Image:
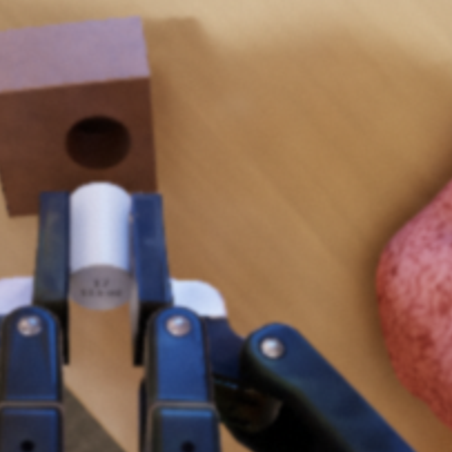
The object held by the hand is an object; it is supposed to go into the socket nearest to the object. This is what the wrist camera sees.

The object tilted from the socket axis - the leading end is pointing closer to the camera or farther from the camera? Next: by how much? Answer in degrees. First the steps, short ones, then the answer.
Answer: If it were straight, the object would be seen about 42° from end-on
It's seen about 43° from end-on
Its back end leans 43 - 42 = 1° farther from the camera, so its leading end points closer to the camera
=> closer, 1 deg
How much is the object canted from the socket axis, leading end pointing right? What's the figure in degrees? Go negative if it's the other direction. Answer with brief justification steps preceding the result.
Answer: Leading end at (99, 207)
20 mm back along its center line: (100, 265)
If it were straight, that would be at (102, 264)
The difference has a component of 1.5 px left
At about 4.21 px/mm, that's 1.5 / 4.21 = 0.4 mm
Its back end leans asin(0.4 / 20) = 1° that way, so its leading end points right
=> 1
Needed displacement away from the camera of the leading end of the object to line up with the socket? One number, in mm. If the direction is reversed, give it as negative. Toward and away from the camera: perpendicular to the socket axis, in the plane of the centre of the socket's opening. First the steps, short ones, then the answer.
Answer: Leading end at (99, 207), socket at (98, 143)
Gap along the axis ≈ 19.3 mm
Pushed straight in, it lands at (98, 160)
Its miss has a component of 17.4 px farther from the camera
Scale that way ≈ 2.89 px/mm
Offset = 17.4 / 2.89 = 6.0 mm
=> -6.0
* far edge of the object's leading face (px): (100, 231)
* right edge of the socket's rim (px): (131, 142)
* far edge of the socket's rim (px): (99, 169)
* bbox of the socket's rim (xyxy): [64, 116, 131, 169]
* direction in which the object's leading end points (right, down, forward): [0.01, -0.70, 0.71]
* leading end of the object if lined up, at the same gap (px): (100, 189)
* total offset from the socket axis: 6.0 mm
